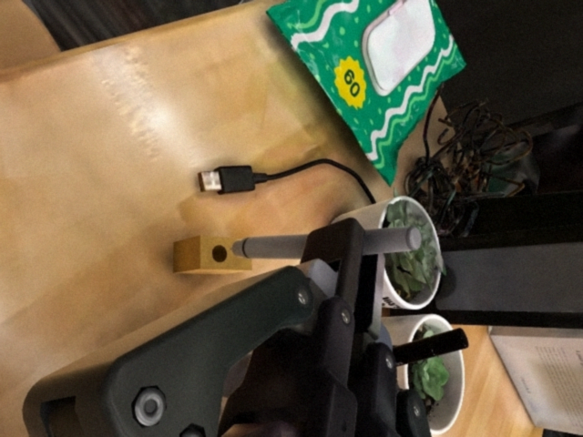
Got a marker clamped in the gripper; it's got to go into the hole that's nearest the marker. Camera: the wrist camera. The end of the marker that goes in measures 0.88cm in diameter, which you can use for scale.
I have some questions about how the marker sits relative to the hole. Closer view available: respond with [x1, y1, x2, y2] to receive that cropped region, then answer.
[170, 190, 280, 300]
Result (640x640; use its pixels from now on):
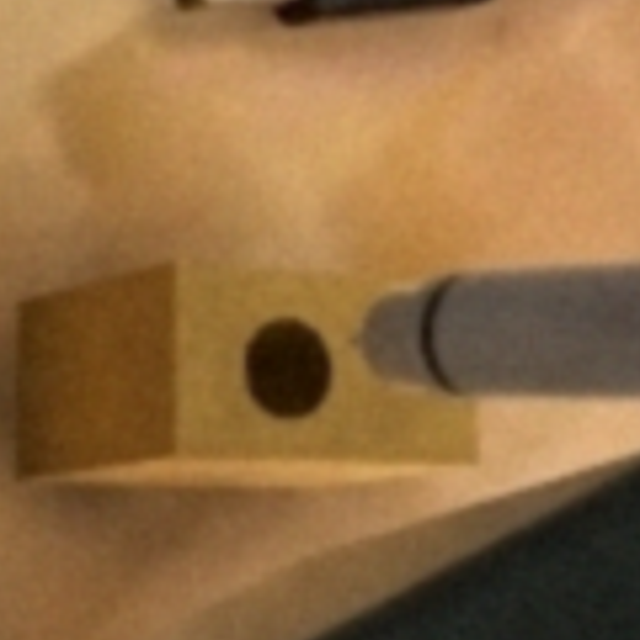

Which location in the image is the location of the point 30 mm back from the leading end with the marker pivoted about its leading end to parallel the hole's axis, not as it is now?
[570, 297]

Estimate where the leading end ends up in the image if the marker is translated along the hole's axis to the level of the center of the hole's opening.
[263, 359]

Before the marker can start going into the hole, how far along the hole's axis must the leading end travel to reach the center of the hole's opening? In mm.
13.9 mm

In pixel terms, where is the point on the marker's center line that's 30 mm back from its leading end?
[579, 329]

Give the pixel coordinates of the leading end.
[351, 341]

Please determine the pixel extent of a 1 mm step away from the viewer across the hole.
9.3

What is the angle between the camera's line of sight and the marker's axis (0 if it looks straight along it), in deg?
36°

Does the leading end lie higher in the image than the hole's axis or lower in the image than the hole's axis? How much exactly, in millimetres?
higher, 1.3 mm

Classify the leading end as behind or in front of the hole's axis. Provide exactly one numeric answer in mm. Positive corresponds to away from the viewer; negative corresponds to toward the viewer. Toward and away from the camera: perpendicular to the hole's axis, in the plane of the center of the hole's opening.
-2.4

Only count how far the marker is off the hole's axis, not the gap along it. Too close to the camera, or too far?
Too close.

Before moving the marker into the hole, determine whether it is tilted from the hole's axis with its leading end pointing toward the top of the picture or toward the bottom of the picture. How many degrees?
up, 5°

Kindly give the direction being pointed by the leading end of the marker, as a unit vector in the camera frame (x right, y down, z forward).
[-0.69, 0.08, 0.71]

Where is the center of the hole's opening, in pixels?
[288, 368]

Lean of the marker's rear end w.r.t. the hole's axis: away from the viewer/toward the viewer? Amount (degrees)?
away, 1°

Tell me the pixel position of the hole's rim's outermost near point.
[244, 377]
